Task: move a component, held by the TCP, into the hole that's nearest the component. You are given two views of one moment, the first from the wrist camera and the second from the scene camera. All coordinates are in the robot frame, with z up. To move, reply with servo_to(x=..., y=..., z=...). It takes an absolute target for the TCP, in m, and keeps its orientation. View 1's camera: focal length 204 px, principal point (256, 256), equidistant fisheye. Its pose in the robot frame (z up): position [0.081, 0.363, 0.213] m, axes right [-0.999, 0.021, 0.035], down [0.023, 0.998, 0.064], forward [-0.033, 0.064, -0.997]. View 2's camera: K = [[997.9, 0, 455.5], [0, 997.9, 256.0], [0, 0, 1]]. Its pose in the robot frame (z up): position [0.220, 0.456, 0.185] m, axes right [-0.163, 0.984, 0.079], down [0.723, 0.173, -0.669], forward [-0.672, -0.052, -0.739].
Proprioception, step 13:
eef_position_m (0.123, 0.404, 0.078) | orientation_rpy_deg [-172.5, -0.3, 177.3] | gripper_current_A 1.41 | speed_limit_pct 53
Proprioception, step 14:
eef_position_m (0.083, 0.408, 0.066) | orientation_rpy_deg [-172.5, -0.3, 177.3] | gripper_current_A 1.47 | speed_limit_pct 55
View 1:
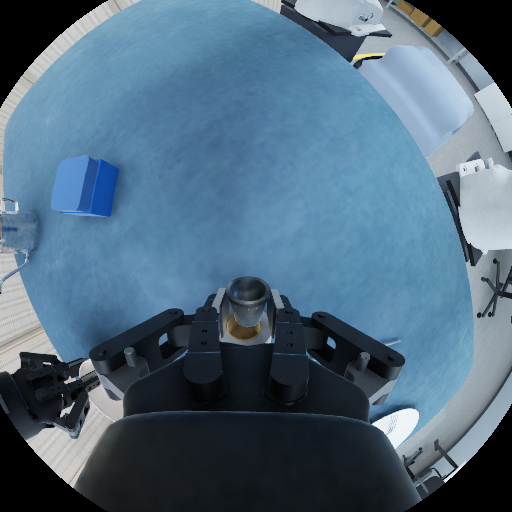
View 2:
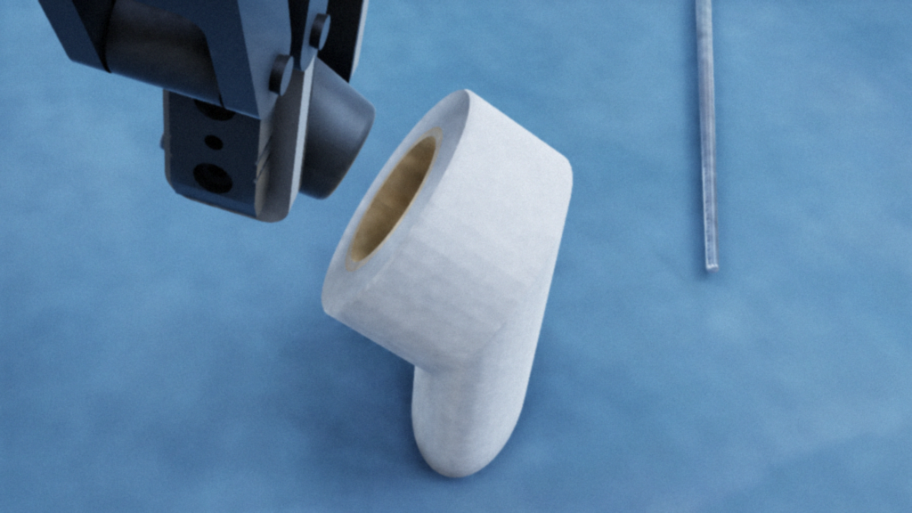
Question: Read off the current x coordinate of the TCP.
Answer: 0.083 m
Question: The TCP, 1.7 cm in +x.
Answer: servo_to(x=0.100, y=0.408, z=0.066)
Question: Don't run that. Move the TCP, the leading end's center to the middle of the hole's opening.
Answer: servo_to(x=0.087, y=0.417, z=0.061)
